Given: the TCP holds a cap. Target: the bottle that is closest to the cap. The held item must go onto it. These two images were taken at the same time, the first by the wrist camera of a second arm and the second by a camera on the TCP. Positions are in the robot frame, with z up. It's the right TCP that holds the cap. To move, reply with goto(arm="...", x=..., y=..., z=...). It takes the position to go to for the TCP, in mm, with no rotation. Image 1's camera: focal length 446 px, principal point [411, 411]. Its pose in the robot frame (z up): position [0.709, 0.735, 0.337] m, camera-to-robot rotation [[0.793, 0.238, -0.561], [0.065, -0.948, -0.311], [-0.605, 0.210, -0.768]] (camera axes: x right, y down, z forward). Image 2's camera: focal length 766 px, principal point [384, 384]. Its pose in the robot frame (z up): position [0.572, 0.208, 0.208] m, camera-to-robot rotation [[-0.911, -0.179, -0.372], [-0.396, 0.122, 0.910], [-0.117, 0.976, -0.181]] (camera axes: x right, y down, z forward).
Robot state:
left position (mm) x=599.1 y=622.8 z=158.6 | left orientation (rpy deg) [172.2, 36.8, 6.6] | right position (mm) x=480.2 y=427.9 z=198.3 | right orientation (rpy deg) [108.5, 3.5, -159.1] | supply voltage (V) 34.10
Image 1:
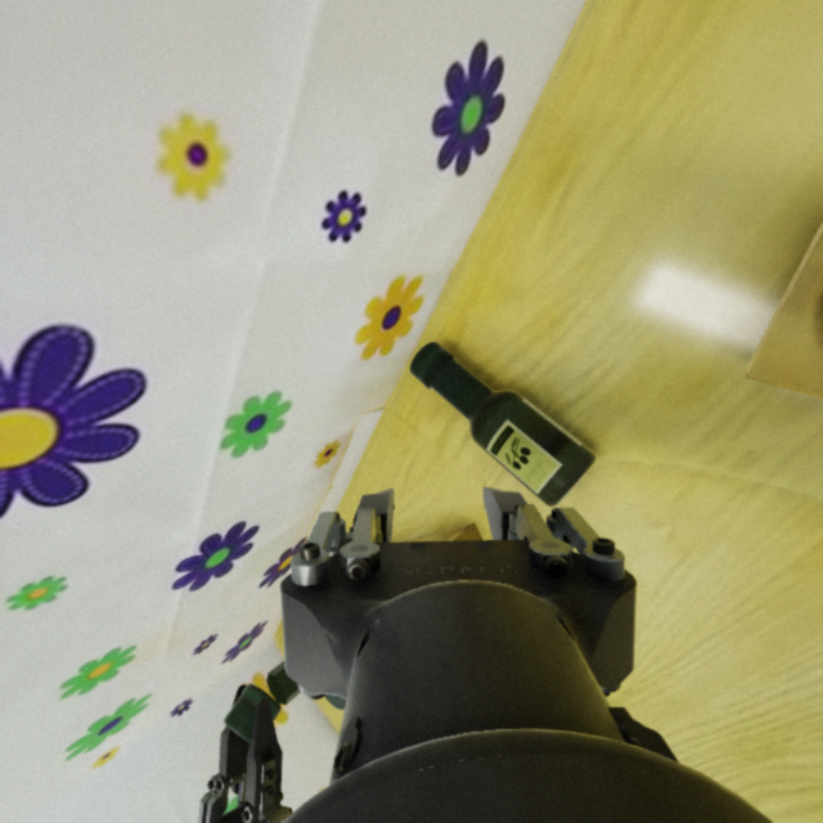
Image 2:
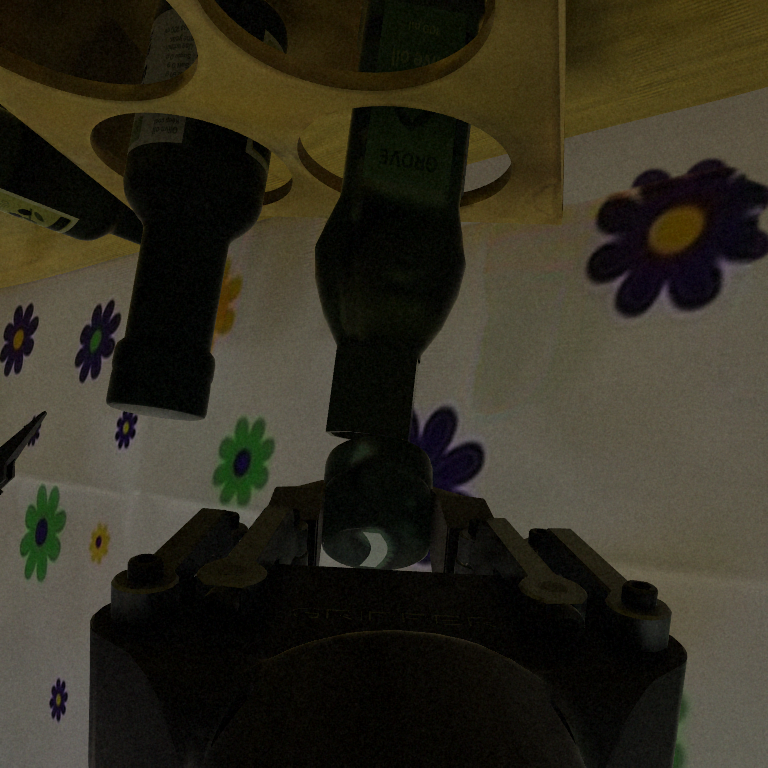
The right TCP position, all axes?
x=480.2 y=427.9 z=198.3
